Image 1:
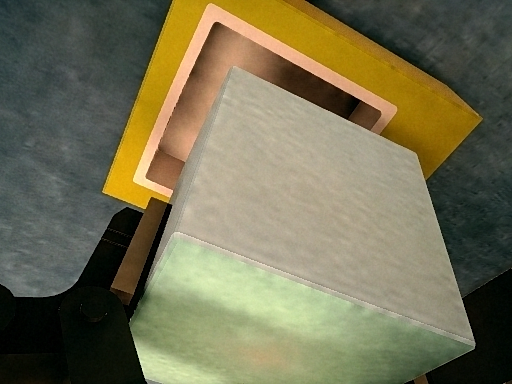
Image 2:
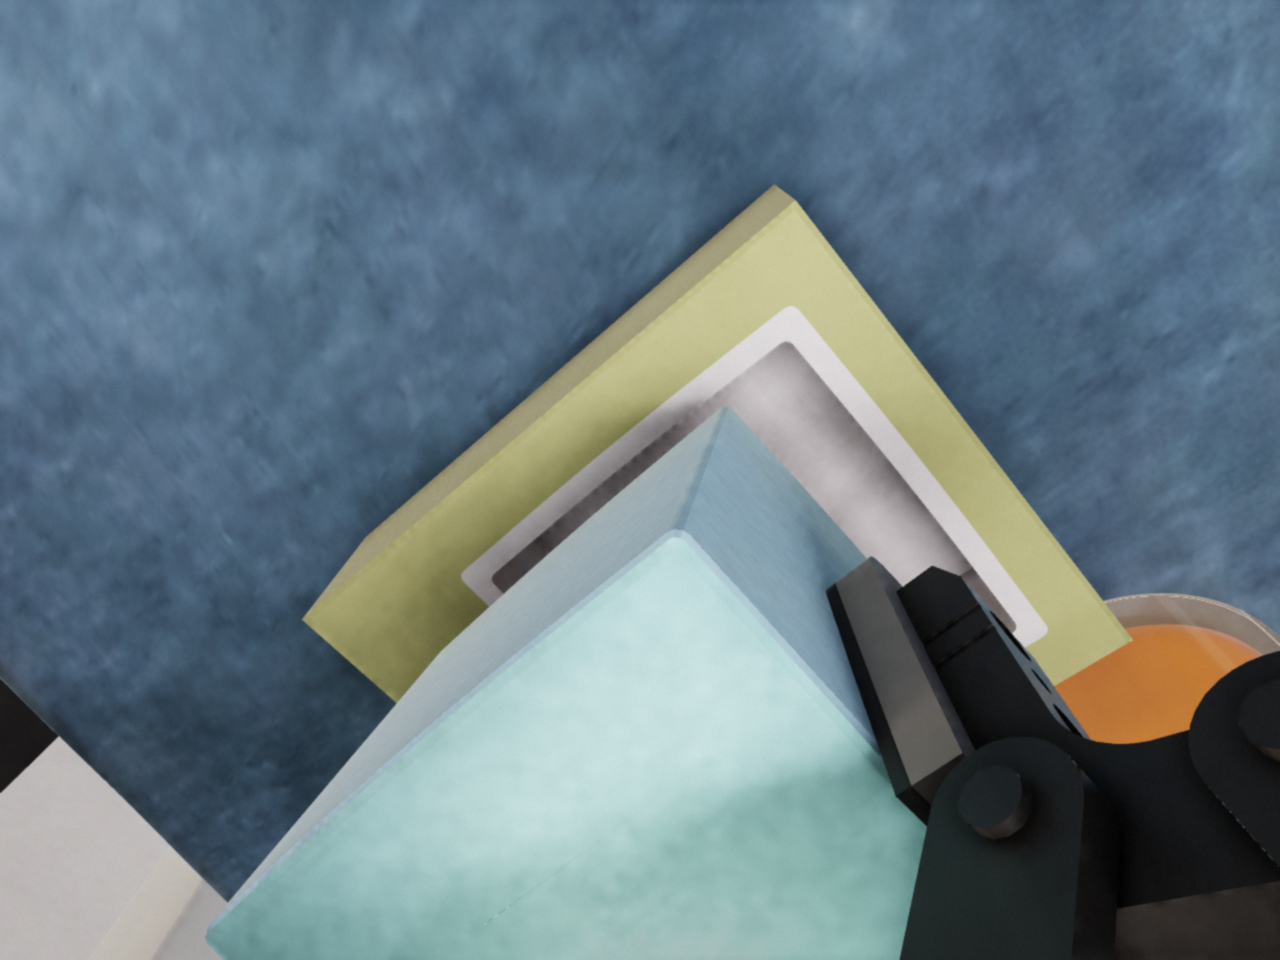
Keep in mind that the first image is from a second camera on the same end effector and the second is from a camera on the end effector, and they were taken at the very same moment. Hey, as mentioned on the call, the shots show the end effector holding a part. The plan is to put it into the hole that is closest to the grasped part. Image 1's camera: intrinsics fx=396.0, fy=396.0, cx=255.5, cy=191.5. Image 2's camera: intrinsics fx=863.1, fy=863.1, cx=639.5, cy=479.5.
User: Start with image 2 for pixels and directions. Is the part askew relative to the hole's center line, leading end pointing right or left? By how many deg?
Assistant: Right, 5 deg

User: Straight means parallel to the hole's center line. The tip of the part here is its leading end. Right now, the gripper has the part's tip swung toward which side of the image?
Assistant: Right

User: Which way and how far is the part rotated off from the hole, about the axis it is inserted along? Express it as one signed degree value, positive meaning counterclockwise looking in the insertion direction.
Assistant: +2°

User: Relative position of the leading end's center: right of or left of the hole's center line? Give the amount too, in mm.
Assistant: Left, 9.1 mm

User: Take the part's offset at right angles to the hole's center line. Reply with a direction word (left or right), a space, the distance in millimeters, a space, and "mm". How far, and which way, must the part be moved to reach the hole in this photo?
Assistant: right 9.1 mm

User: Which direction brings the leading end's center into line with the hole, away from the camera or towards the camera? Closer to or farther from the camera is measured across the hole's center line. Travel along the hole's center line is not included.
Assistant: Towards

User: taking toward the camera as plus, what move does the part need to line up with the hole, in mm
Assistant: +5.4 mm

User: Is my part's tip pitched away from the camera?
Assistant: Yes.

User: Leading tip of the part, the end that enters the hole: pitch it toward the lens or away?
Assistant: Toward the lens
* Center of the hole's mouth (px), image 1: [256, 147]
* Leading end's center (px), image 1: [279, 181]
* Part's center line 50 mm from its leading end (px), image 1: [269, 292]
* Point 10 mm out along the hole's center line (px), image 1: [256, 159]
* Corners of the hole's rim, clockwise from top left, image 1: [212, 18], [383, 112], [287, 238], [143, 178]
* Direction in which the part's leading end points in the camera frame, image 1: [0.10, -0.67, 0.73]
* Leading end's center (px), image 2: [709, 680]
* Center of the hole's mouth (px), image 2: [752, 601]
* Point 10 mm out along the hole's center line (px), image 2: [755, 629]
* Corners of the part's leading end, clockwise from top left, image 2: [436, 649], [726, 398], [1006, 713], [694, 916]
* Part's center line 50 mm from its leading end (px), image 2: [680, 875]
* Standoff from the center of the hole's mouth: 17.0 mm
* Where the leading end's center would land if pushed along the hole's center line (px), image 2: [707, 628]
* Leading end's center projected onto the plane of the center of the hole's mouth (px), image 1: [278, 159]

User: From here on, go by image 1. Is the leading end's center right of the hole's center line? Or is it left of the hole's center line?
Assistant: Right

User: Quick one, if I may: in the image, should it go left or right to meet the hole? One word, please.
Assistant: left

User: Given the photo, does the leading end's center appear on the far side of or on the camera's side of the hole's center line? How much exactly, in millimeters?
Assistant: Far side, 5.8 mm

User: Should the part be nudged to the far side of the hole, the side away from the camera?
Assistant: No
